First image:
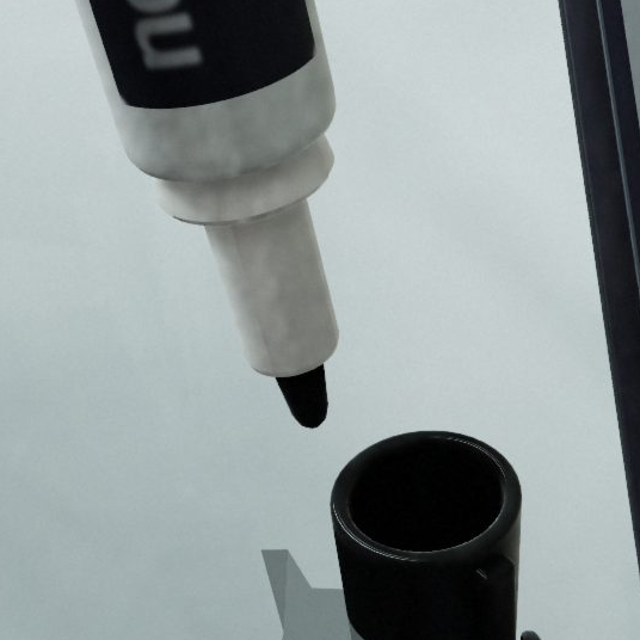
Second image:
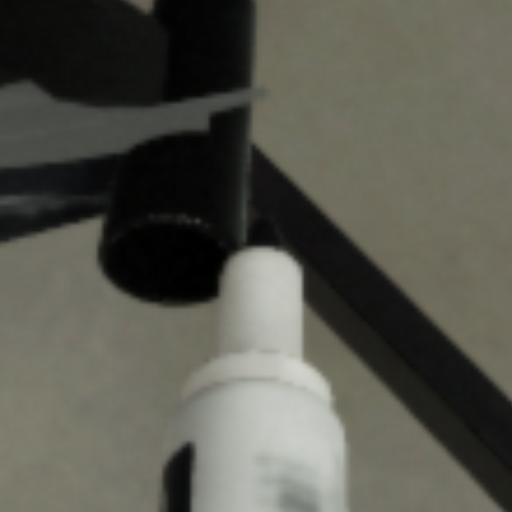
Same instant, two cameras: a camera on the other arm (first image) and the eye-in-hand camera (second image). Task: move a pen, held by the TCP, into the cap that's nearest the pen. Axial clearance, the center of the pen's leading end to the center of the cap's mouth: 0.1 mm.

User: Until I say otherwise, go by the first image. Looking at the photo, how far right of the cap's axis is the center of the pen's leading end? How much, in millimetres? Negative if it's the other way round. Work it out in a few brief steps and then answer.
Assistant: Leading end at x=314, y=424, cap at x=425, y=491
Gap along the axis ≈ 0.1 mm
Pushed straight in, it lands at x=314, y=425
Its miss has a component of 105.9 px left
Scale that way ≈ 13.05 px/mm
Offset = 105.9 / 13.05 = 8.1 mm
Answer: -8.1

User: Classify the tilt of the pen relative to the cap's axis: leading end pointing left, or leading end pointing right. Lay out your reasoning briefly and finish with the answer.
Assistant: Leading end at x=314, y=424
30 mm back along its center line: x=220, y=84
If it were straight, that would be at x=278, y=82
The difference has a component of 58.8 px left
At about 14.91 px/mm, that's 58.8 / 14.91 = 3.9 mm
Its tail end leans asin(3.9 / 30) = 7° that way, so its leading end points right
Answer: right

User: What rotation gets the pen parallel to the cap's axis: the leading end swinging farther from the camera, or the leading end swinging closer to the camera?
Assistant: farther

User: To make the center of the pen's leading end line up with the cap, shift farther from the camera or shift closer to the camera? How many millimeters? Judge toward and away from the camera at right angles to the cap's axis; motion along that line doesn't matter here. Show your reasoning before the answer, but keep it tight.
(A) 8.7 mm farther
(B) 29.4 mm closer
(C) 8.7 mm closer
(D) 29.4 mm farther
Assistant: The first image: leading end at x=314, y=424, cap at x=425, y=491
The second image: leading end at x=263, y=218, cap at x=169, y=263
Let g be the gap along the axis, d the offset away from the first image's camera, and s the offset to the right in the first image
s ≈ -8.1 mm
In the first image it looks 5.7 mm out along the axis: 0.73 g + 0.68 d + 0.04 s = 5.7
In the second image it looks 8.2 mm across the axis (right is positive): 1.0 d + 0.06 s = 8.2
Solving: g = 0.2 mm, d = 8.7 mm
Answer: C
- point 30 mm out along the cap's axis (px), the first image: x=408, y=134
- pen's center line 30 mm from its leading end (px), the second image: x=254, y=467
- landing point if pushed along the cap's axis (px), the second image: x=263, y=217

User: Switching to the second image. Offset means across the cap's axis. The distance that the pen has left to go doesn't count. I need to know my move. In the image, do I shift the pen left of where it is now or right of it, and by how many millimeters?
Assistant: Left of it, 8.4 mm
